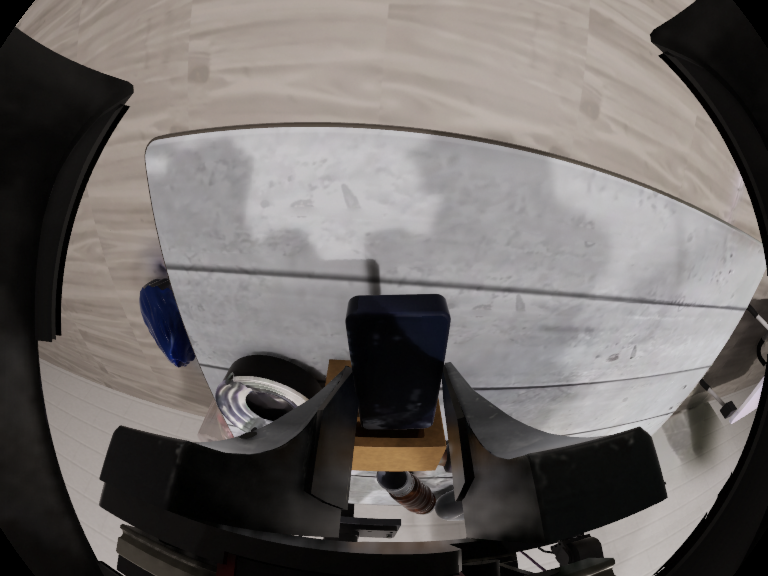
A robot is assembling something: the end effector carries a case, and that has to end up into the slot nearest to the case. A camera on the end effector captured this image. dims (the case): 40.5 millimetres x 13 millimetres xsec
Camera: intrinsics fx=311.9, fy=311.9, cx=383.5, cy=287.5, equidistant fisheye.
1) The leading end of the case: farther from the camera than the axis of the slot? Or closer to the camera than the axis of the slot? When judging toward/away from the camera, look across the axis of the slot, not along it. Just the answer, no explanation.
Farther
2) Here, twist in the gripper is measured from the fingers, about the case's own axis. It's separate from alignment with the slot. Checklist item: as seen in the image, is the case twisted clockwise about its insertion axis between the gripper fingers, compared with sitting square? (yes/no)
No
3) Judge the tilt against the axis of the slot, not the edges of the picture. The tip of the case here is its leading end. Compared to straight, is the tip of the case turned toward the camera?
No
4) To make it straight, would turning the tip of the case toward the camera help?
Yes
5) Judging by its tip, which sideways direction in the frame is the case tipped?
Right
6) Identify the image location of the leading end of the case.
(396, 420)
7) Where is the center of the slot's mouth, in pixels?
(388, 427)
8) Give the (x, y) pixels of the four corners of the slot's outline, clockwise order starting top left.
(353, 417), (422, 418), (424, 437), (352, 436)
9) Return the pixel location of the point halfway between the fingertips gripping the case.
(396, 363)
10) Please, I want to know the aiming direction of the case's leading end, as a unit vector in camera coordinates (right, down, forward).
[0.02, 0.82, 0.58]
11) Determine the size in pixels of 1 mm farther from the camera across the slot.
1.4
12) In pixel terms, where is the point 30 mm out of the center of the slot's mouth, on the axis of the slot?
(393, 397)
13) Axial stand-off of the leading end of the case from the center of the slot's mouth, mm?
5 mm
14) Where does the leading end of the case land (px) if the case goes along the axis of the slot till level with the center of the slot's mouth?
(396, 424)
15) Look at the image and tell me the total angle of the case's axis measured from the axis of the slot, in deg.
6
